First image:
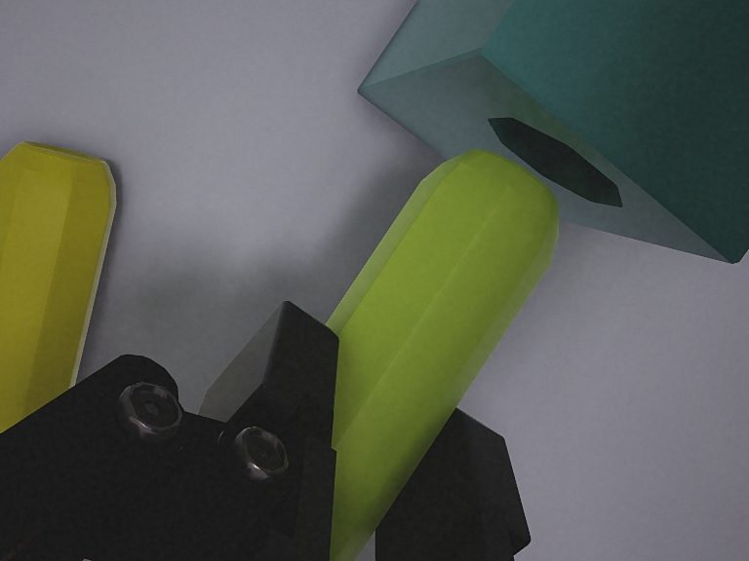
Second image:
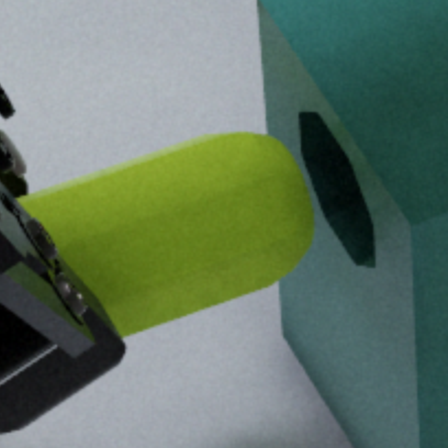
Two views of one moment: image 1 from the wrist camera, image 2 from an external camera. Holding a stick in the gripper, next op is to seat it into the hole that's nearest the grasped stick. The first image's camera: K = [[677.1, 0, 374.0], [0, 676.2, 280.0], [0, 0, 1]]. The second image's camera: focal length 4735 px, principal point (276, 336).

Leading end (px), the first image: (513, 178)
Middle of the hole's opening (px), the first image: (554, 162)
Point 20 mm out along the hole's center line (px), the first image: (466, 288)
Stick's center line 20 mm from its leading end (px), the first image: (429, 305)
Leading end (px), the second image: (290, 191)
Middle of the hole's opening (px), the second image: (337, 189)
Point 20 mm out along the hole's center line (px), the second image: (184, 252)
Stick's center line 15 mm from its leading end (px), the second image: (175, 231)
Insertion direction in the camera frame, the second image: [0.90, -0.38, 0.24]
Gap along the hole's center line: 4.6 mm
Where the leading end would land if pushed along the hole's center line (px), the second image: (325, 177)
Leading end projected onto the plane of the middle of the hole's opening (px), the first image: (534, 149)

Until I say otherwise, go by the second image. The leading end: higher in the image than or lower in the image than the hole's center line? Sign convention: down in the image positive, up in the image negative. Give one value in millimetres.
-1.8

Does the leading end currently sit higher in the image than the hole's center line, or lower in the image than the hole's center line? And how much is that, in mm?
1.8 mm higher

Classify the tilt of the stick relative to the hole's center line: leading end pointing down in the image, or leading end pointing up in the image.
Down

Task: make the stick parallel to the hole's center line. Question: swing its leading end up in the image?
Yes

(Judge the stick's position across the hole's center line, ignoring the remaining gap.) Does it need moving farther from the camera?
No.

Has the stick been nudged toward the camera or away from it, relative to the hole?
Away from it

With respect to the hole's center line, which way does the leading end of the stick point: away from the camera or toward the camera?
Away
